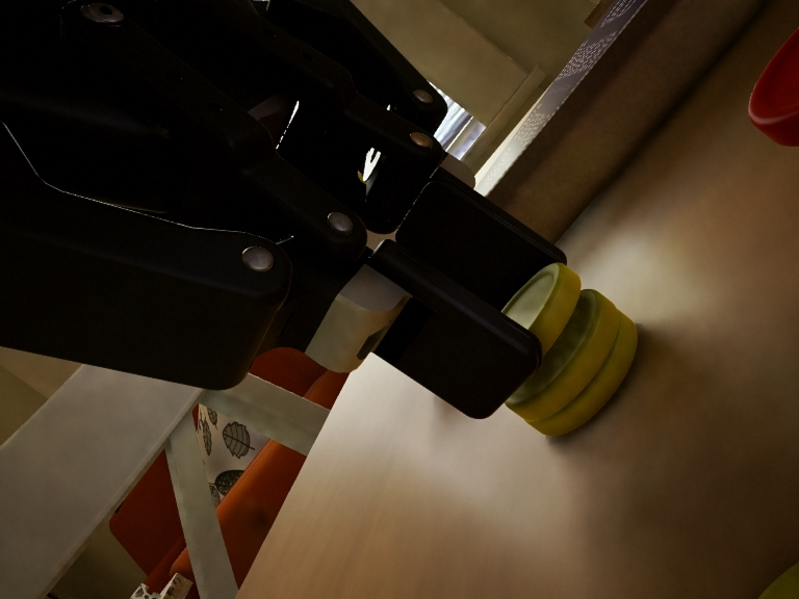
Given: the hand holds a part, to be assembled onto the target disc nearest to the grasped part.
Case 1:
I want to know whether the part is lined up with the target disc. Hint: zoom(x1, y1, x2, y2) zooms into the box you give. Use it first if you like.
zoom(430, 260, 650, 480)
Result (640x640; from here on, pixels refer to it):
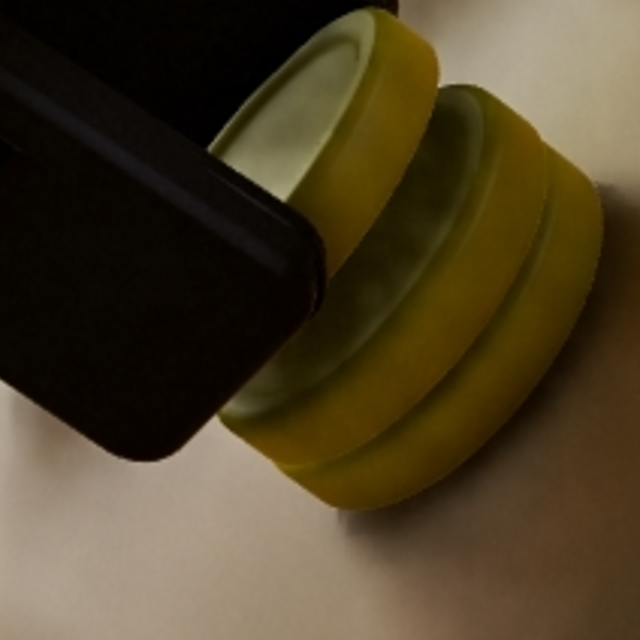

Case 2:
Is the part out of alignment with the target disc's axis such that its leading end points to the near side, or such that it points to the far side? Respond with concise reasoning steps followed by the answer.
If it were straight, the part would be seen about 71° from end-on
It's seen about 74° from end-on
Its back end leans 74 - 71 = 3° to the far side, so its leading end points to the near side
=> near side
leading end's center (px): (301, 217)
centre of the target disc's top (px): (339, 249)
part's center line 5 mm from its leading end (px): (248, 178)
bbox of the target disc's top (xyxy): [203, 78, 494, 427]
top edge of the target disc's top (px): (472, 78)
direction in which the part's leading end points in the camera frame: [0.81, 0.59, 0.06]
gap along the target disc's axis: 3.7 mm
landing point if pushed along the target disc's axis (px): (340, 245)
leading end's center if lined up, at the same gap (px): (301, 220)
